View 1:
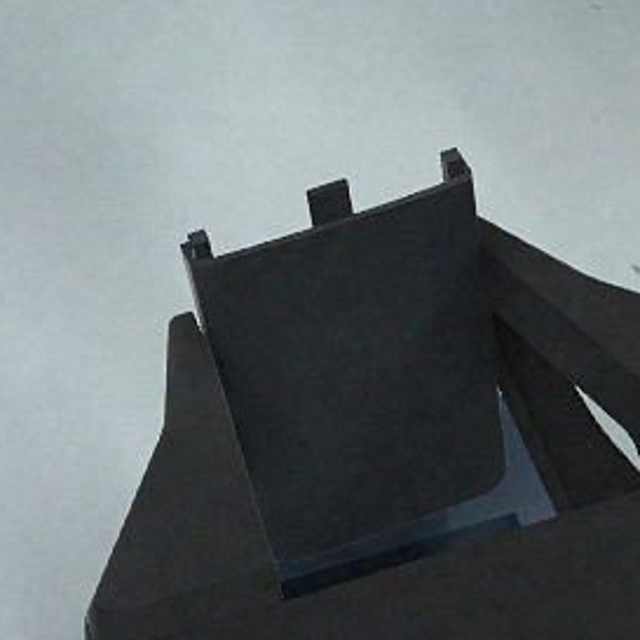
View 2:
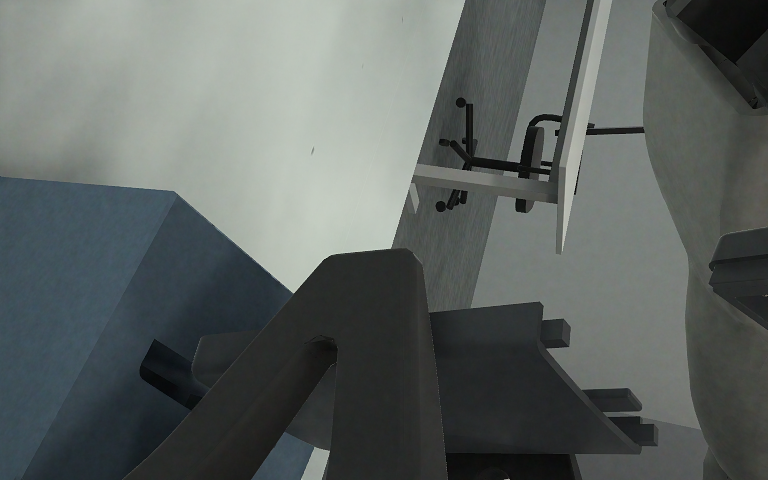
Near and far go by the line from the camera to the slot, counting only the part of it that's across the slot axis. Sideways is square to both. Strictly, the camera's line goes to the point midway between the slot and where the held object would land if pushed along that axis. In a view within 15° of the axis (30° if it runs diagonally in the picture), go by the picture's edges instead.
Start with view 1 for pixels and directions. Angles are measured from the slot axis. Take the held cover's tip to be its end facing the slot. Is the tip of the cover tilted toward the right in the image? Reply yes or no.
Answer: yes
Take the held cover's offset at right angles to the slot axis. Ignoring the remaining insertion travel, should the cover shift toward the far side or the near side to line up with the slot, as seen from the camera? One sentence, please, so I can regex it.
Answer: It should shift toward the near side.
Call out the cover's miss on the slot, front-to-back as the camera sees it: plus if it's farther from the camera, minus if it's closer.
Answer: +0.6 mm
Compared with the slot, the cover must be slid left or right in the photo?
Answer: Right
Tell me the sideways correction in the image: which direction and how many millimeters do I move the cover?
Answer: Right, 3.0 mm
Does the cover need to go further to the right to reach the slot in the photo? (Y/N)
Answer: Y
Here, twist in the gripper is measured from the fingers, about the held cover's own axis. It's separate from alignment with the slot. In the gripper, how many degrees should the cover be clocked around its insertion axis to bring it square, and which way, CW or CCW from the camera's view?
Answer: 2° CW
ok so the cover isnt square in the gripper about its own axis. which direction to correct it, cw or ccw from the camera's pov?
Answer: cw
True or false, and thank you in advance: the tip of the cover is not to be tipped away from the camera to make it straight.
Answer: False
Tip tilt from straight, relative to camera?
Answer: 10° toward the camera.
